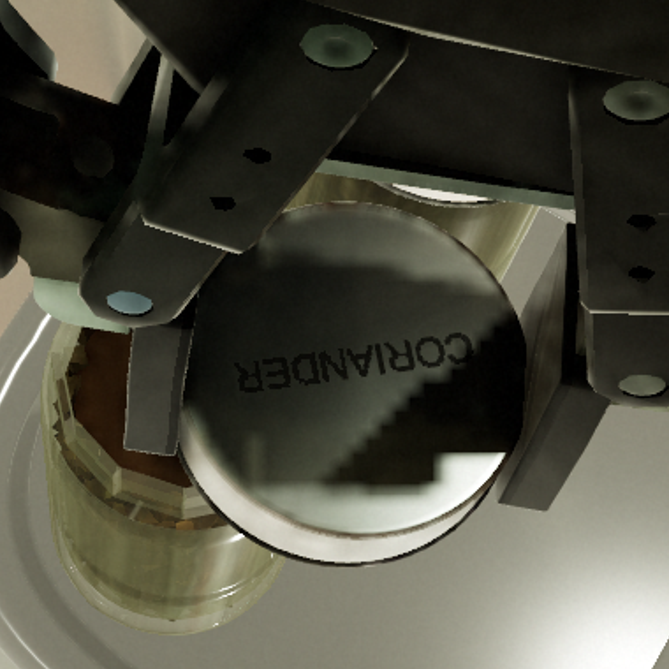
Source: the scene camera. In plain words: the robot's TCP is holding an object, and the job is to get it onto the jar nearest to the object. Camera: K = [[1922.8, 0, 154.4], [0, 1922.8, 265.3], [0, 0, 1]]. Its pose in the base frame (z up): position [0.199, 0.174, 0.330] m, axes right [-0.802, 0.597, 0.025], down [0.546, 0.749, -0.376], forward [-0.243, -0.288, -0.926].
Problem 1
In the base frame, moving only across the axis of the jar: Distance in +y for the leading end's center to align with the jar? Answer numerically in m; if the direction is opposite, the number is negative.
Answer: -0.017
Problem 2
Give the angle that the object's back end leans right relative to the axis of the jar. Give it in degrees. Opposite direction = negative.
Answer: 1
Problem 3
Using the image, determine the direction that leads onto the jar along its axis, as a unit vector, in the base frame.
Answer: [0.00, 0.00, -1.00]
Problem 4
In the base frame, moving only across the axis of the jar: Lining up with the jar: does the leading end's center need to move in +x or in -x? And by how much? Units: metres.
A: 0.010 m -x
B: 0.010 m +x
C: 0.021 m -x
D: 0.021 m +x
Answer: B
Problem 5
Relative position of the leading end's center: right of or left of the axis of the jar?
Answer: Right
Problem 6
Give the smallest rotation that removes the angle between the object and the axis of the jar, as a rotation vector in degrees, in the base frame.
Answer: [1, 0, 0]
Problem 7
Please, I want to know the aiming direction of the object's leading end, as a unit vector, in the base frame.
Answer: [0.00, -0.02, -1.00]
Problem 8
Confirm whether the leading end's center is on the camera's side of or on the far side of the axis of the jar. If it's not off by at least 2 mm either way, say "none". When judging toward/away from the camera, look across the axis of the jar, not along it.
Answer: Camera's side
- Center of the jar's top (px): [192, 359]
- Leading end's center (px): [338, 397]
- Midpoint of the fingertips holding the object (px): [332, 417]
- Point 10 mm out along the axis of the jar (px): [195, 334]
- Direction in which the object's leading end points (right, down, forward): [-0.03, 0.36, 0.93]
